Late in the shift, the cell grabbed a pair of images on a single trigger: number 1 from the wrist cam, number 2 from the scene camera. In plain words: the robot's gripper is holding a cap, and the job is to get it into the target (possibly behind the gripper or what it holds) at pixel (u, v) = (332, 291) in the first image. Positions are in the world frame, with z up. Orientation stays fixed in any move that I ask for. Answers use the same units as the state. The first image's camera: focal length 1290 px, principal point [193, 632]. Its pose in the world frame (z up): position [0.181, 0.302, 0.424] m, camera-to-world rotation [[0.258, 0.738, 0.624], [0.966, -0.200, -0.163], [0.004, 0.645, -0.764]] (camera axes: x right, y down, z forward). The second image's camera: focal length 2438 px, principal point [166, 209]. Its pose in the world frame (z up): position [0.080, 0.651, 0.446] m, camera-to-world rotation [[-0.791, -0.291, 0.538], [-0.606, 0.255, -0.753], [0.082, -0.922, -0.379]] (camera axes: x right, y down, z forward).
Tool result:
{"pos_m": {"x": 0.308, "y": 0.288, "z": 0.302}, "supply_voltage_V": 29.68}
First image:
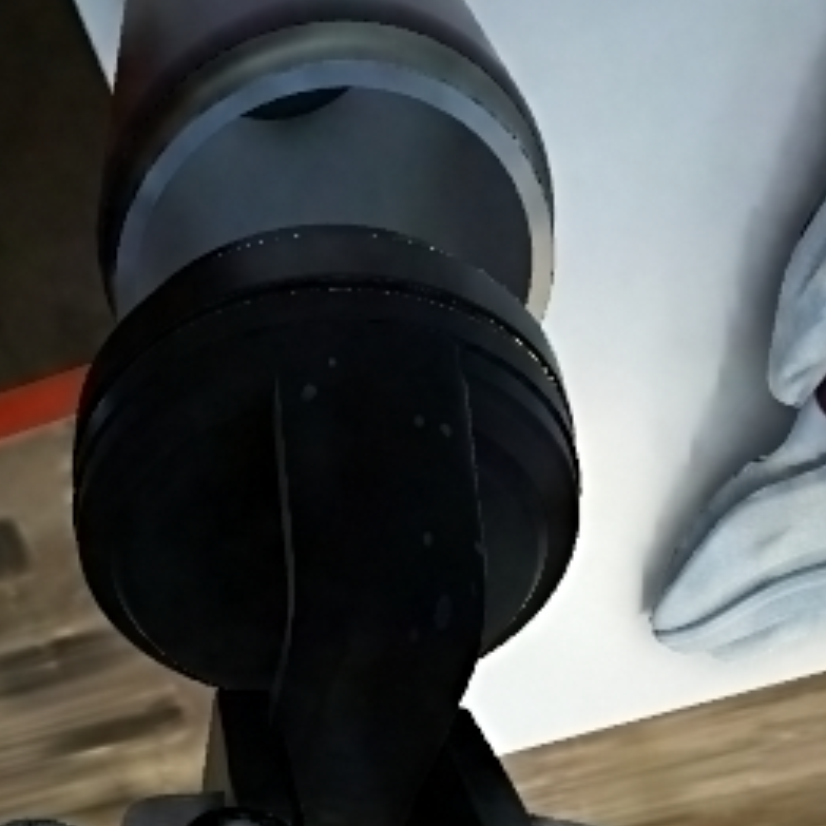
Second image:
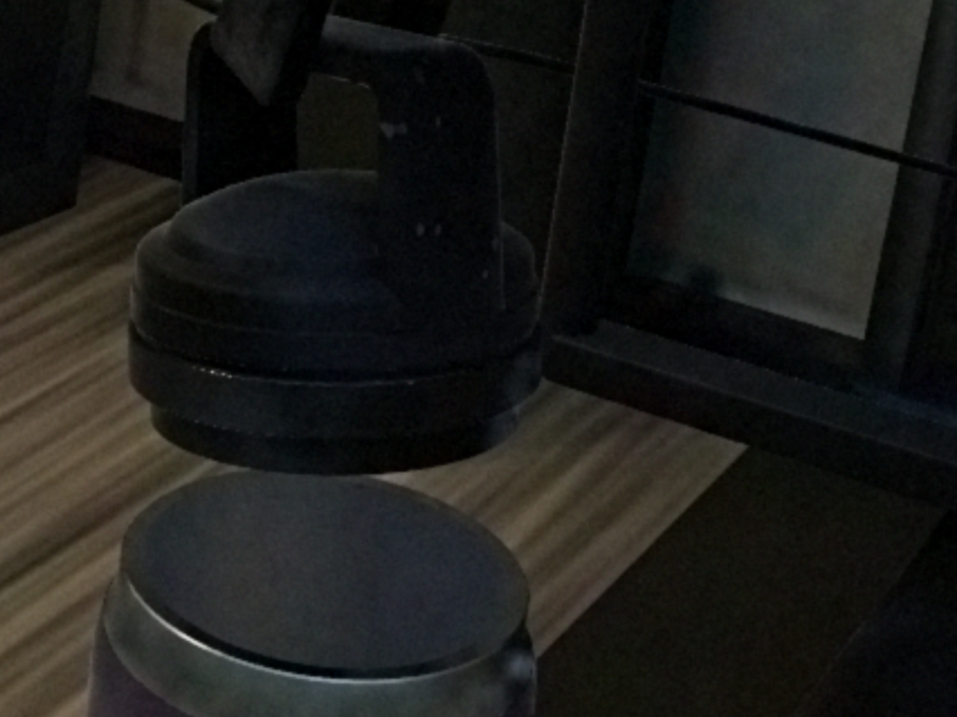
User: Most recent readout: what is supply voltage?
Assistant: 29.68 V
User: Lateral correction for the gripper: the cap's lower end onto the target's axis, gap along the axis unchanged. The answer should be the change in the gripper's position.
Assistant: {"x": -0.006, "y": 0.007, "z": 0.000}
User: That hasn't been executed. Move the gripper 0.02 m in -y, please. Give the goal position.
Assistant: {"x": 0.308, "y": 0.268, "z": 0.302}
